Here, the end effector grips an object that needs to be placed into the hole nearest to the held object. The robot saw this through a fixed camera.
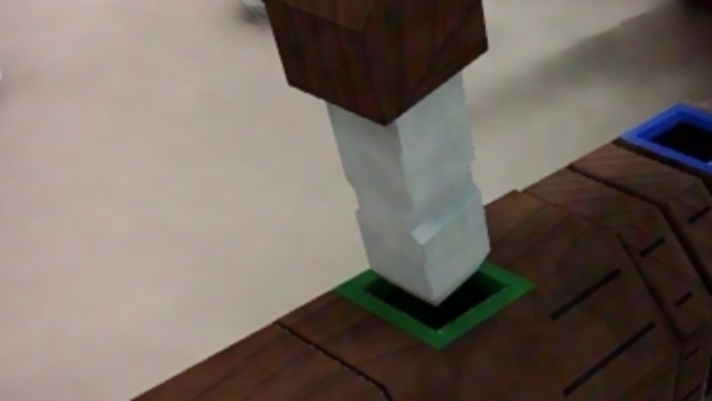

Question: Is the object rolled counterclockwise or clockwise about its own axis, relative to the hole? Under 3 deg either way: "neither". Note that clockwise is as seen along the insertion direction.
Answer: neither
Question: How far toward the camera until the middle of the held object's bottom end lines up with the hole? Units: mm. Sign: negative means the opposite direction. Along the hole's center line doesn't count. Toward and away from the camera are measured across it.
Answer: -4.9
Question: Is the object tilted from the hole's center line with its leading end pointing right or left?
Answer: right
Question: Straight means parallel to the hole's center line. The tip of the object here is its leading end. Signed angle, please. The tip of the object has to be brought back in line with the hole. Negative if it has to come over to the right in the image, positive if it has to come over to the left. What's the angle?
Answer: 9°
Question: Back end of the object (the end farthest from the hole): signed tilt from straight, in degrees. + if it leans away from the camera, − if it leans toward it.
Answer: -10°
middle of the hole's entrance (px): [434, 287]
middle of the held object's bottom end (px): [434, 276]
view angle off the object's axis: 47 deg
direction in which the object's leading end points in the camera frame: [0.09, 0.72, 0.69]
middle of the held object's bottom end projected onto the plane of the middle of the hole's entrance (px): [434, 306]
